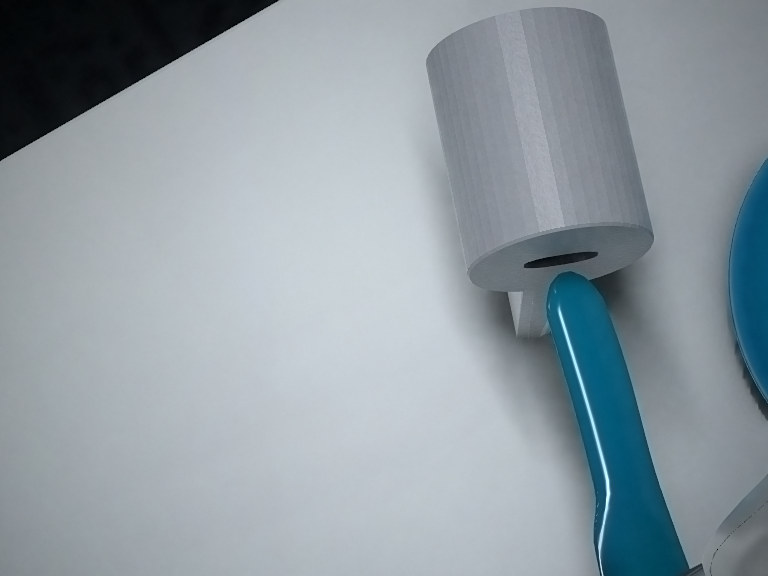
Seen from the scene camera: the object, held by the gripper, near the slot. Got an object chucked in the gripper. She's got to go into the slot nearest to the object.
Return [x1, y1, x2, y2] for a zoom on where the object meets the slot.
[450, 230, 720, 500]
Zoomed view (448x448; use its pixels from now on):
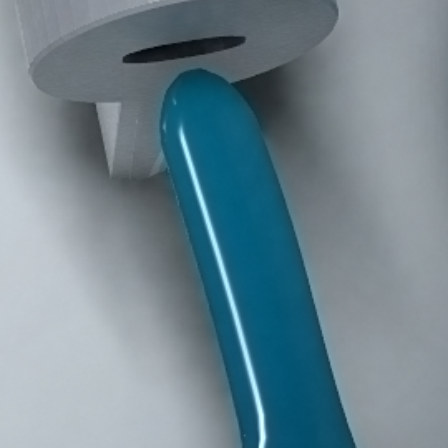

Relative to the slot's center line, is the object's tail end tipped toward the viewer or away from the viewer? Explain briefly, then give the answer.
If it were straight, the object would be seen about 73° from end-on
It's seen about 68° from end-on
Its tail end leans 73 - 68 = 5° toward the viewer, so its leading end points away from the viewer
Answer: toward

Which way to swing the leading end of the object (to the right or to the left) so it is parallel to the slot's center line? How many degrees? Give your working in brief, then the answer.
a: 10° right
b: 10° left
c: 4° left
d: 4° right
Leading end at x=191, y=72
30 mm back along its center line: x=259, y=306
If it were straight, that would be at x=242, y=317
The difference has a component of 18.3 px to the right
At about 8.76 px/mm, that's 18.3 / 8.76 = 2.1 mm
Its tail end leans asin(2.1 / 30) = 4° that way, so its leading end points to the left
Answer: d

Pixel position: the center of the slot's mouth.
x=184, y=49

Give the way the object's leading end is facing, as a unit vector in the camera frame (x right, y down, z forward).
[-0.23, -0.89, 0.39]

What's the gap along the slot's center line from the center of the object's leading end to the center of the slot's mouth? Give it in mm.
3.0 mm

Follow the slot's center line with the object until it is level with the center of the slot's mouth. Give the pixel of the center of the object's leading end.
x=186, y=48
